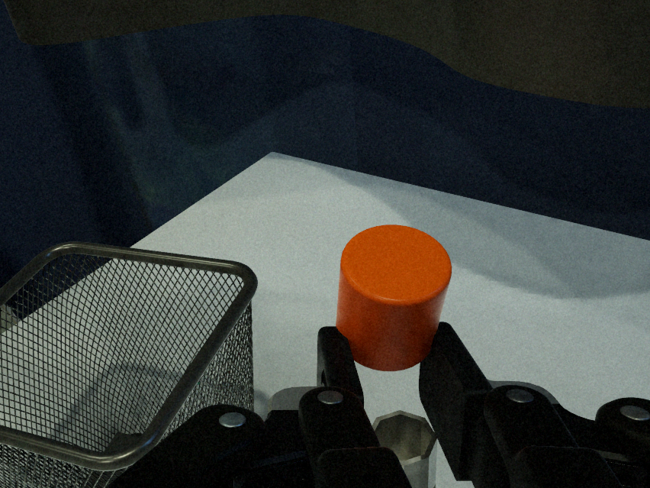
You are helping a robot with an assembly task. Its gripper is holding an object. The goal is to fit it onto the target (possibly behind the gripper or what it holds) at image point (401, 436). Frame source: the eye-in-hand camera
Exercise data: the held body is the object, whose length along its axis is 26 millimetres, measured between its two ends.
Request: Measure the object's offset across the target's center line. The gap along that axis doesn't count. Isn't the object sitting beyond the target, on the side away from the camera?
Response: Yes
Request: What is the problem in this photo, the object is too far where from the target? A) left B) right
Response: A
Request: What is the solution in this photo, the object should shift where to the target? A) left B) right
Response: B
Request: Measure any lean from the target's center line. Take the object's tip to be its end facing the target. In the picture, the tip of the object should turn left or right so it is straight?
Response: right
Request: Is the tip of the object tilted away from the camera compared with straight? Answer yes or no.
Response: yes
